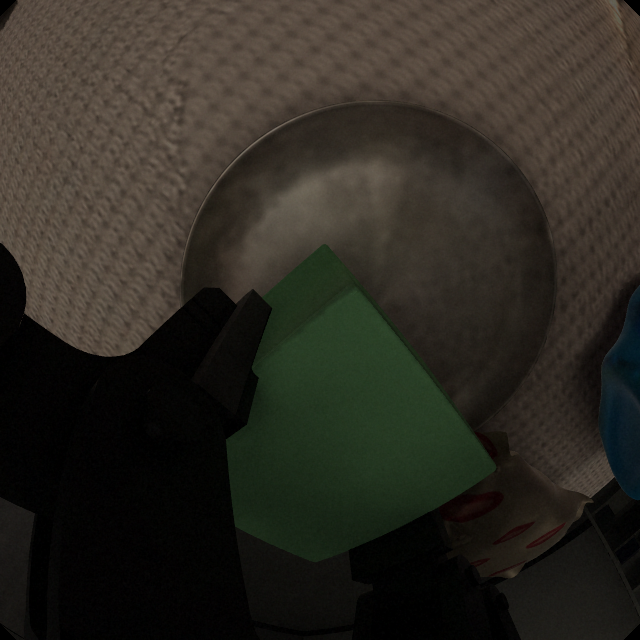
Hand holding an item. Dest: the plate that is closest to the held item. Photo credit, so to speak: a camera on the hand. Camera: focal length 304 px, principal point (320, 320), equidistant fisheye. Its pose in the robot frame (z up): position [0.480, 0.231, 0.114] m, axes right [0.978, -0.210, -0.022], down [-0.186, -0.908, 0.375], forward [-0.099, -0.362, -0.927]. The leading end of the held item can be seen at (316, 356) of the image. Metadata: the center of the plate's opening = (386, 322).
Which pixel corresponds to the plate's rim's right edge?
(555, 289)
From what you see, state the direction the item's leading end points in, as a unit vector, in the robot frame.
[-0.07, 0.00, -1.00]
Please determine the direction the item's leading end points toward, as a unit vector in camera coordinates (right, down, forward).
[-0.04, -0.36, 0.93]
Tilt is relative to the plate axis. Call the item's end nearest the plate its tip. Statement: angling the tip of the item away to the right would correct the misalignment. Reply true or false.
true
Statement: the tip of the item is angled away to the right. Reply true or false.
false
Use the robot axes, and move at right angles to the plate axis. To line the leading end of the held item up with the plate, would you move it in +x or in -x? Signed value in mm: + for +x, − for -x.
23.7
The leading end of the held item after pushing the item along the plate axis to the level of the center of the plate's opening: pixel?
(317, 345)
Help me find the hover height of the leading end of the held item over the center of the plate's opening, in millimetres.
7.5 mm
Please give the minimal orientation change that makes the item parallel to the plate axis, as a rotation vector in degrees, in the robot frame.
[0, -4, 0]
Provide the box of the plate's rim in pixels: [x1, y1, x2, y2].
[184, 105, 554, 464]
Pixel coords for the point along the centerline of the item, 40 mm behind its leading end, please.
(324, 451)
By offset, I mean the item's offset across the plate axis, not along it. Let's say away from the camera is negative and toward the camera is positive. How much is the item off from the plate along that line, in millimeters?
-3.9 mm
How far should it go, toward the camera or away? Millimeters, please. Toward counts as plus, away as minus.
+3.9 mm
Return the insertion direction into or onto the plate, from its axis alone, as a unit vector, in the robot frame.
[0.00, 0.00, -1.00]
